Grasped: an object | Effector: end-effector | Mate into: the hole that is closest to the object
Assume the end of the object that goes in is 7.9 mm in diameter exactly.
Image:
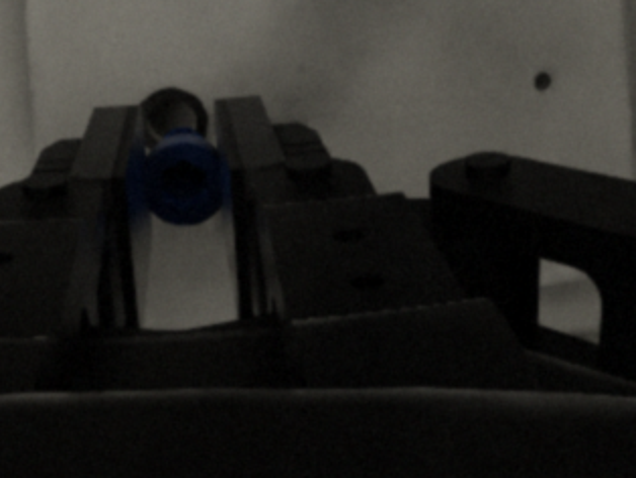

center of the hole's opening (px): (171, 122)
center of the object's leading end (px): (183, 150)
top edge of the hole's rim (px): (171, 98)
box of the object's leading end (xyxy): [159, 126, 207, 173]
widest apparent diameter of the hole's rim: 50 px
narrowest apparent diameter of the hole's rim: 48 px
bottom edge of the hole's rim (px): (171, 147)
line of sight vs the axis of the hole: 8 degrees
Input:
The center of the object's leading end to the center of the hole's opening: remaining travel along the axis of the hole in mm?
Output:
Unclear from nearly end-on: about 0 to 17 mm. A side view would settle it.
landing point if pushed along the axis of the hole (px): (183, 141)
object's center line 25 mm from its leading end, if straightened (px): (185, 177)
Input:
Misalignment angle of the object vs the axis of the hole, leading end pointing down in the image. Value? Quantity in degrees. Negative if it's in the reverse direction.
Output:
-1
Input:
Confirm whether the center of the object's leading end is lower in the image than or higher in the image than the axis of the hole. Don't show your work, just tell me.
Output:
lower
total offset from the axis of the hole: 3.9 mm
